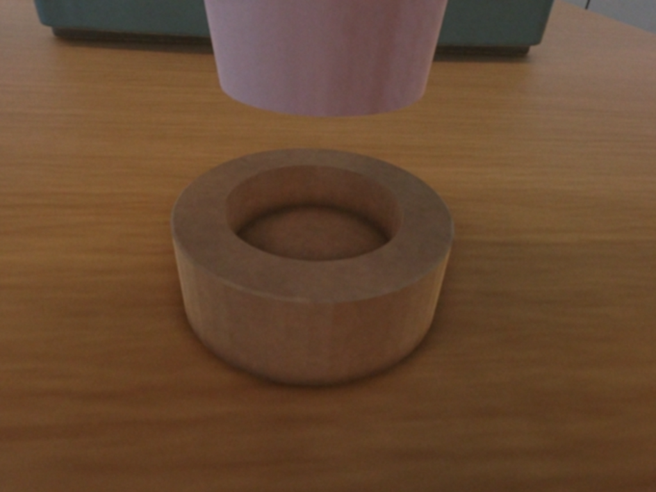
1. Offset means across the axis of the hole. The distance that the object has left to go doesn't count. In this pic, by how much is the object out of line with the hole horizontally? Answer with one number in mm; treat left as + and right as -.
-0.8 mm
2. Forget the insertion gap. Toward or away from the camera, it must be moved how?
Away from the camera
